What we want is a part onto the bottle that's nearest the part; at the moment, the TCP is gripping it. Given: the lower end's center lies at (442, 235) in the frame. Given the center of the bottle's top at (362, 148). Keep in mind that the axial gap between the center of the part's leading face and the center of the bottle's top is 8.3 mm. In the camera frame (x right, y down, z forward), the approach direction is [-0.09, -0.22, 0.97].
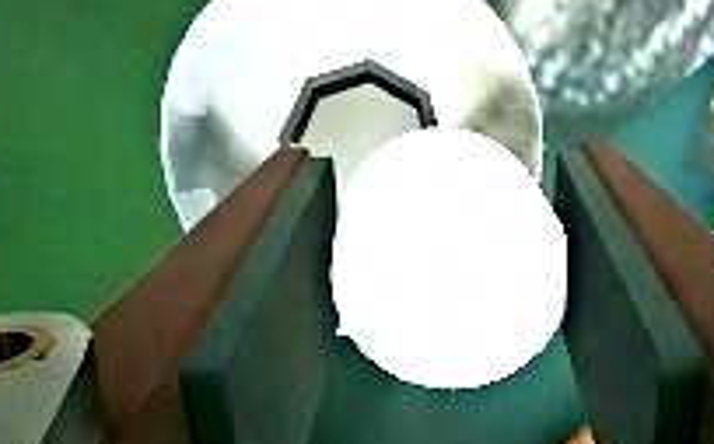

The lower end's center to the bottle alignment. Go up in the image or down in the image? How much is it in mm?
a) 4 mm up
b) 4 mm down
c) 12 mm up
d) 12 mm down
c
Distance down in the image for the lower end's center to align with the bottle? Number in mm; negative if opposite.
-12
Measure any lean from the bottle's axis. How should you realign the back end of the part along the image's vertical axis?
Tilt it up
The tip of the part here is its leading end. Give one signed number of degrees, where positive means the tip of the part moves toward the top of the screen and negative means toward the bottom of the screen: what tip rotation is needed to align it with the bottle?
-12
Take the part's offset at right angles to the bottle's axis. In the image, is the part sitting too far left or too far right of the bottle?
Right
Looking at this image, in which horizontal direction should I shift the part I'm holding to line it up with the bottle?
To the left.
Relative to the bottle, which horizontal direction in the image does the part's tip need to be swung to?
Left
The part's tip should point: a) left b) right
a
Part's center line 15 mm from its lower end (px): (443, 267)
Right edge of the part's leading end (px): (547, 237)
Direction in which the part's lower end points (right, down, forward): [-0.02, -0.41, 0.91]
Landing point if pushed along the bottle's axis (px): (438, 232)
